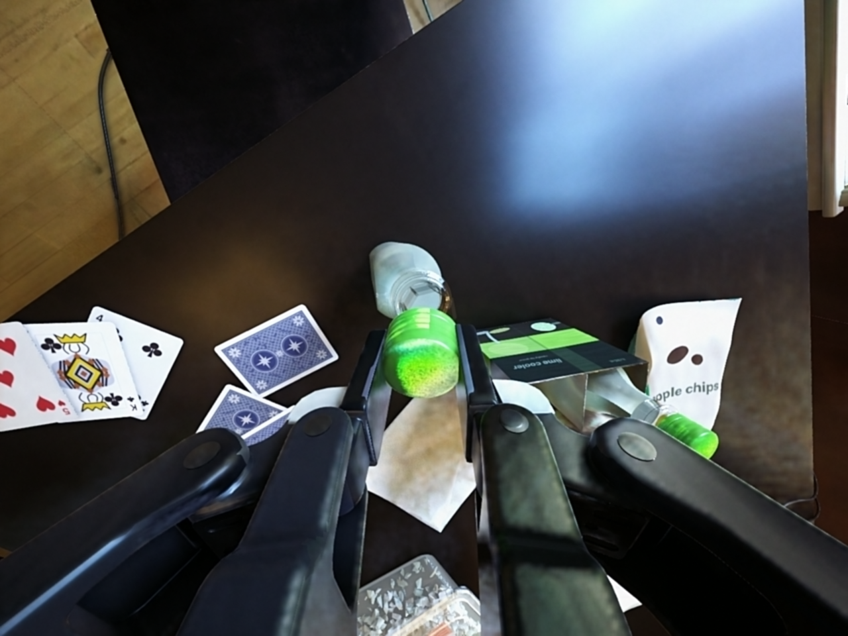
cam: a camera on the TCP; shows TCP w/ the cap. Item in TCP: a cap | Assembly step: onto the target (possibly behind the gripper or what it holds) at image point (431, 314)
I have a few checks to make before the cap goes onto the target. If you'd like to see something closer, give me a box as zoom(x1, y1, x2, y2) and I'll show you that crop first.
zoom(350, 250, 490, 390)
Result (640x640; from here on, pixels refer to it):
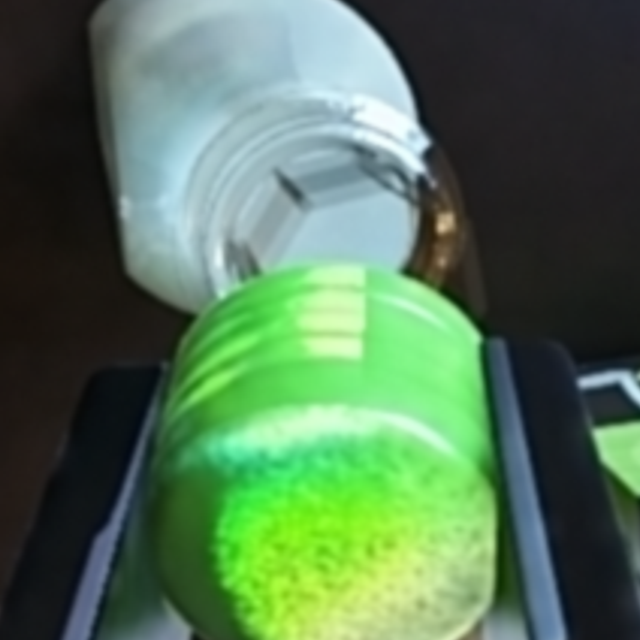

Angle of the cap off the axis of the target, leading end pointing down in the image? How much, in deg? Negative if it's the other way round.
-16

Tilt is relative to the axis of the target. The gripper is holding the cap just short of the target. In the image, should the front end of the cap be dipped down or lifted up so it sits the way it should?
down

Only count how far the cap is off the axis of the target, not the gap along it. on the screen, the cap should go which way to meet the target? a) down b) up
b

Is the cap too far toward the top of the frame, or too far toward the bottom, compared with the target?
Too far toward the bottom

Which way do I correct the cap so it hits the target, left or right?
right

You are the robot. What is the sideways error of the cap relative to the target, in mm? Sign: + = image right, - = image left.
-4.4 mm

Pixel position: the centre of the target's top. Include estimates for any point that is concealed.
(370, 294)

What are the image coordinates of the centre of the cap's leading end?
(334, 399)

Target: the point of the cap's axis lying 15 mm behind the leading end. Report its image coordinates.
(325, 531)

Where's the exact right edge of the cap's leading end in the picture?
(496, 411)

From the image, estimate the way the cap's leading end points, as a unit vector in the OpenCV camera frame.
[0.04, -0.54, 0.84]

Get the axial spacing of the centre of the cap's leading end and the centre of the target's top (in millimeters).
6.3 mm

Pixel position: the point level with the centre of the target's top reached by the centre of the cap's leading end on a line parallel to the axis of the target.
(319, 373)
